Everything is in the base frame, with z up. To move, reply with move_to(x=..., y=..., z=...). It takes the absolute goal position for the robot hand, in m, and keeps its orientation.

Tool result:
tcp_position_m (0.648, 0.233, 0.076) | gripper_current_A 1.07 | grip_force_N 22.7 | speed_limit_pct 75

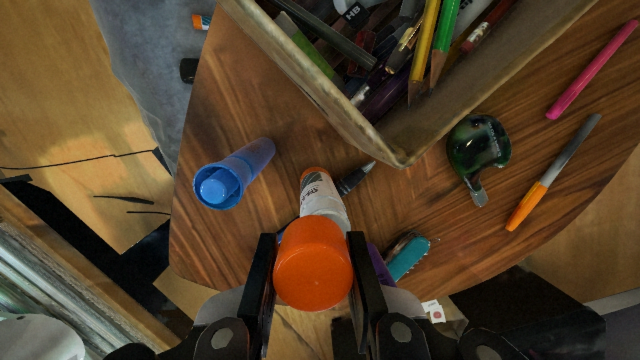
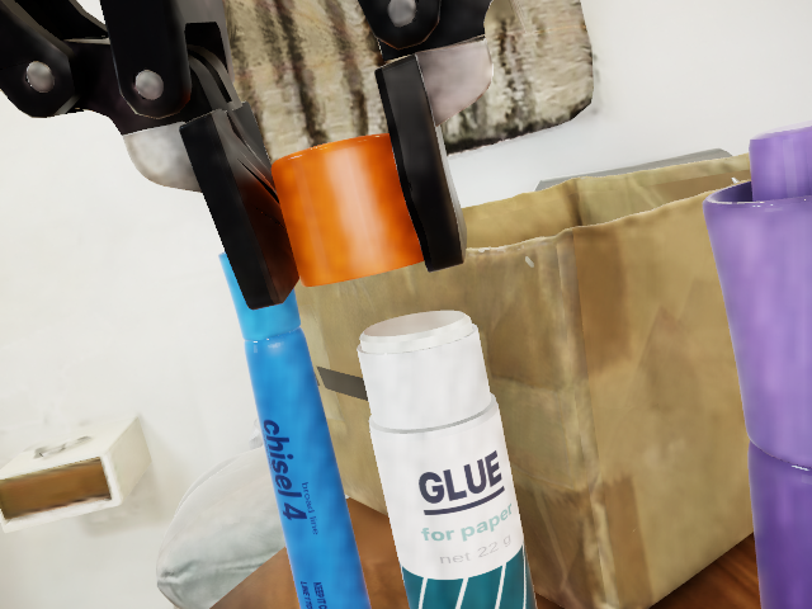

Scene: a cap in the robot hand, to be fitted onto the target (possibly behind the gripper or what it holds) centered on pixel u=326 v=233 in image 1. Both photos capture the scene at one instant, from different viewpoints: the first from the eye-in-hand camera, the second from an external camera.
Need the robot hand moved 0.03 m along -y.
move_to(x=0.648, y=0.203, z=0.076)
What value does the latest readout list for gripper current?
1.07 A
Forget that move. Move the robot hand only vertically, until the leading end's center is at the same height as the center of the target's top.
move_to(x=0.648, y=0.233, z=0.064)
